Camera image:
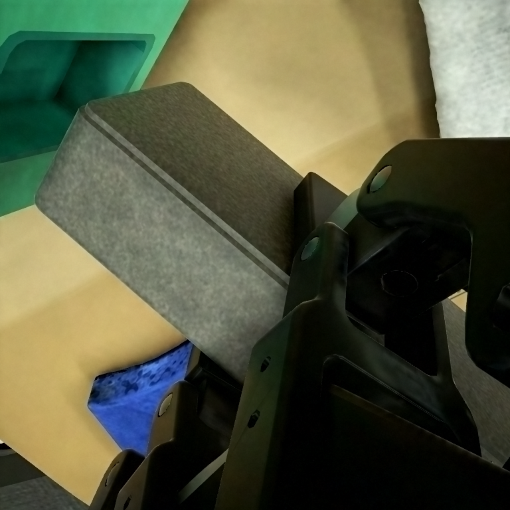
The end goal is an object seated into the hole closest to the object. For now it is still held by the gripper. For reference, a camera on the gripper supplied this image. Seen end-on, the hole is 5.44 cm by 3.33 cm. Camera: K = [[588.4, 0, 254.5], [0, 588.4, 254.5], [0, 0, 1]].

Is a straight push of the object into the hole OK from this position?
Yes. It's lined up and straight, so slide it straight in.
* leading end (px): (112, 133)
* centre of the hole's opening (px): (66, 97)
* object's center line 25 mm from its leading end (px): (189, 197)
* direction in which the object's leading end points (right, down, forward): [-0.77, -0.64, 0.03]
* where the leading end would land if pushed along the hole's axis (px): (67, 96)
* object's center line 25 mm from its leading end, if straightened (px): (189, 196)
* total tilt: 2 degrees
